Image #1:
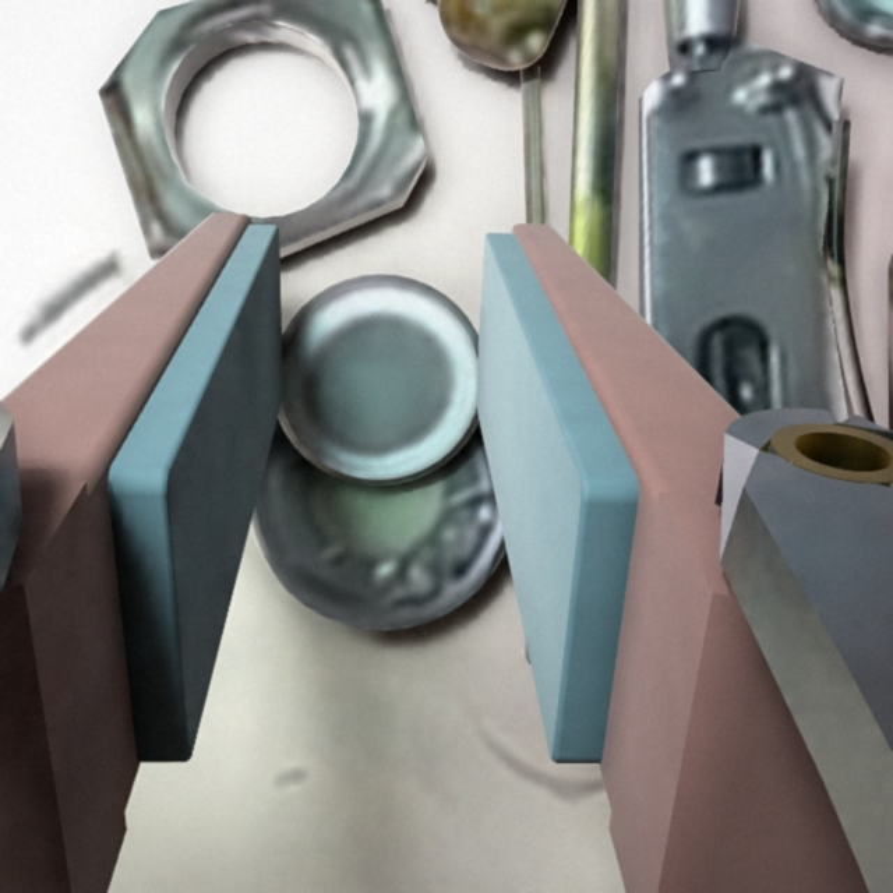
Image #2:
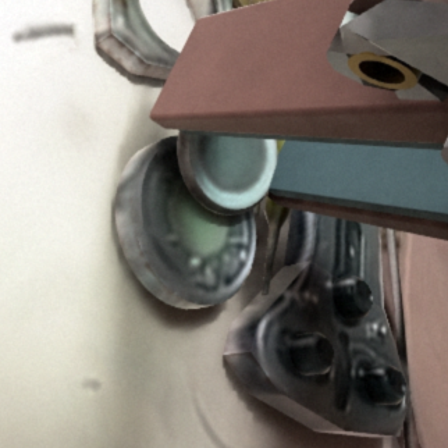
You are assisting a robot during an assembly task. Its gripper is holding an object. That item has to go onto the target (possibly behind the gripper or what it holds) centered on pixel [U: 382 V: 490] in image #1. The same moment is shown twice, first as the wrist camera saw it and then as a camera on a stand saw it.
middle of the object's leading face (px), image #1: (380, 379)
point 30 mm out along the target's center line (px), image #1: (382, 509)
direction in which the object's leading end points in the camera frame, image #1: [-0.06, -0.24, 0.97]
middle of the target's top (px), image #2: (201, 216)
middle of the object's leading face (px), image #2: (223, 152)
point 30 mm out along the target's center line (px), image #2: (342, 170)
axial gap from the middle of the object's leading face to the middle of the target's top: 3.5 mm
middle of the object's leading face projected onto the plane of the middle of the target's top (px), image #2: (209, 158)
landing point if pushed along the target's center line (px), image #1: (380, 381)
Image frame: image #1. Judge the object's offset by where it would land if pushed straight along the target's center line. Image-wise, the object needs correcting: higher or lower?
Lower
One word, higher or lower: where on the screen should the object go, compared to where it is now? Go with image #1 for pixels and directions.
lower
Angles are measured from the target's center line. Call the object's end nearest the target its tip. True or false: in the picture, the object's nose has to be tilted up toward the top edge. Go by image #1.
False
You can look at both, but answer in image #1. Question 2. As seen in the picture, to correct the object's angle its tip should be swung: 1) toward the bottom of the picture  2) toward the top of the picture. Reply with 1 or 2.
1
